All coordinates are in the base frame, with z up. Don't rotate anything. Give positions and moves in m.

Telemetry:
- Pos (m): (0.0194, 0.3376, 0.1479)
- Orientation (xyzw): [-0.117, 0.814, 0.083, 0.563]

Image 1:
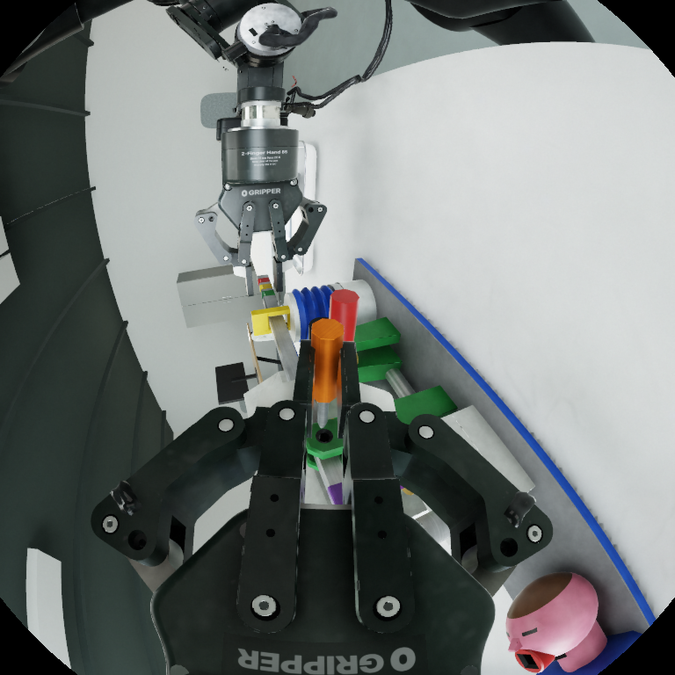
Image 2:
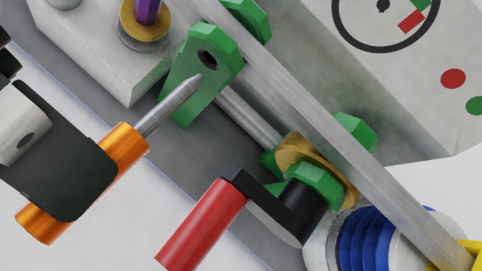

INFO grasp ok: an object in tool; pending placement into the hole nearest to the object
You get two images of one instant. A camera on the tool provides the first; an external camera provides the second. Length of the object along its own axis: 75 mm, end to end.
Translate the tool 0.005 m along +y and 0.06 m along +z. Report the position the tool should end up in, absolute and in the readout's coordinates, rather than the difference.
(0.0194, 0.3426, 0.2079)
